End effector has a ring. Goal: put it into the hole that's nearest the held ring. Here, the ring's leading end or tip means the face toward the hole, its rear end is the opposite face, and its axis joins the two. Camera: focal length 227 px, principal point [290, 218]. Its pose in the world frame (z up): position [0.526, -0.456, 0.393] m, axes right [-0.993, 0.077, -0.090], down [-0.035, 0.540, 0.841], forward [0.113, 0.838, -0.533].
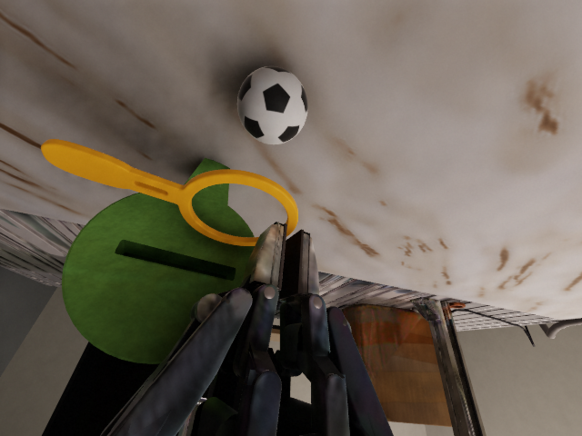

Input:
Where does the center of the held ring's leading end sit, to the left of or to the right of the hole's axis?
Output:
Right

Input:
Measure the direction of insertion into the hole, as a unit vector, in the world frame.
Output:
[0.56, 0.83, 0.00]

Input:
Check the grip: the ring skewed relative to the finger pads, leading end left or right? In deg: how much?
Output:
0°

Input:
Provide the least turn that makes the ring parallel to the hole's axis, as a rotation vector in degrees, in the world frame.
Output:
[-4, 3, 0]

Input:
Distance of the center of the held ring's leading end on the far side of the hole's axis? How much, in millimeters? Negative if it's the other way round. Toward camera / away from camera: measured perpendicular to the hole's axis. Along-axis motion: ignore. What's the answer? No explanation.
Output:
22.1

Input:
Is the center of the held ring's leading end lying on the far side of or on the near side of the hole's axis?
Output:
Far side

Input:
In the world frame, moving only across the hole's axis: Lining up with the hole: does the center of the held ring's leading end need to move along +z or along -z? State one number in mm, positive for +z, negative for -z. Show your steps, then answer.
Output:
Move right ≈ -14.1 mm, along [-0.81, 0.54, 0.22]
Move to the far side ≈ -22.1 mm, along [-0.19, 0.12, -0.97]
z: -14.1 × 0.22 + -22.1 × -0.97 = 18.3 mm
Answer: 18.3

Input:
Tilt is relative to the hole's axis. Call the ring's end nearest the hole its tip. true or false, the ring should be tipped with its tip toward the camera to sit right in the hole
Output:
false

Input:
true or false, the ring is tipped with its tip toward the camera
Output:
true
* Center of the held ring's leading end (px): [223, 240]
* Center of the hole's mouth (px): [181, 261]
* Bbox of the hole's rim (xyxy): [113, 238, 236, 281]
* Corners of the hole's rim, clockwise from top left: [121, 238], [236, 268], [233, 281], [113, 253]
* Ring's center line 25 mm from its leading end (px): [236, 220]
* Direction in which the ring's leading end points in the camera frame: [-0.50, 0.50, 0.71]
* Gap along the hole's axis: 3.0 mm
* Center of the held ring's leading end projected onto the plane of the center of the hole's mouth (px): [222, 241]
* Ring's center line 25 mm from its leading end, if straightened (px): [235, 224]
